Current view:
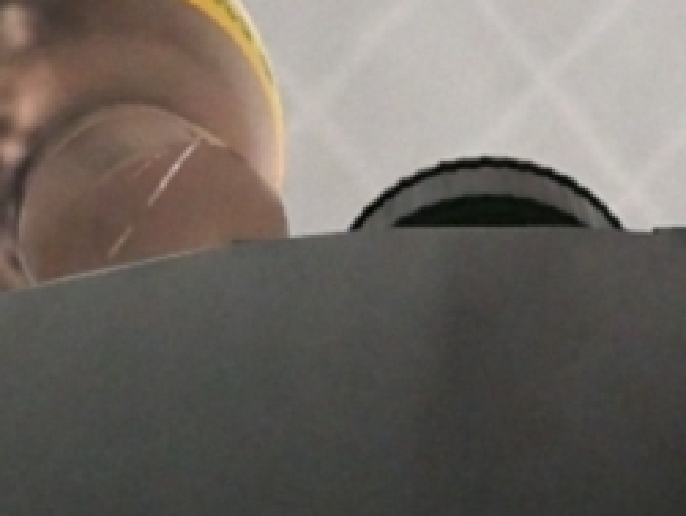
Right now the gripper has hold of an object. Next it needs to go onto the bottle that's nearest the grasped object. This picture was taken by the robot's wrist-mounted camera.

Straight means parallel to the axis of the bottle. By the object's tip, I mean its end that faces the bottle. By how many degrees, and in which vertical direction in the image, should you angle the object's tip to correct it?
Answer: 6° up

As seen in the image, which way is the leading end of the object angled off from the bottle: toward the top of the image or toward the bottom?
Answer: bottom

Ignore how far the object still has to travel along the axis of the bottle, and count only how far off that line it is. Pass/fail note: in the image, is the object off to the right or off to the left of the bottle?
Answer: Off to the right

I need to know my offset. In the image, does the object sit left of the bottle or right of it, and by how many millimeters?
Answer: Right of it, 15.4 mm

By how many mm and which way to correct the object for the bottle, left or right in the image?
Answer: 15.4 mm left

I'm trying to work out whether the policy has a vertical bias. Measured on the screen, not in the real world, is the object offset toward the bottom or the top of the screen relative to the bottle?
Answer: Top

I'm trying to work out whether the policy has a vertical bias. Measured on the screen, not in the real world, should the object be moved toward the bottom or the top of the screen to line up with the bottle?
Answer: Bottom

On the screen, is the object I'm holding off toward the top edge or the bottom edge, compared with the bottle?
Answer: top

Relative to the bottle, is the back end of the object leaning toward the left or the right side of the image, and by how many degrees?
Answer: Toward the left side, 27 degrees

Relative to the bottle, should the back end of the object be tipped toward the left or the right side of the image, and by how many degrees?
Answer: Toward the right side, 27 degrees

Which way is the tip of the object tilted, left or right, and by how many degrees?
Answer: Right, 27 degrees
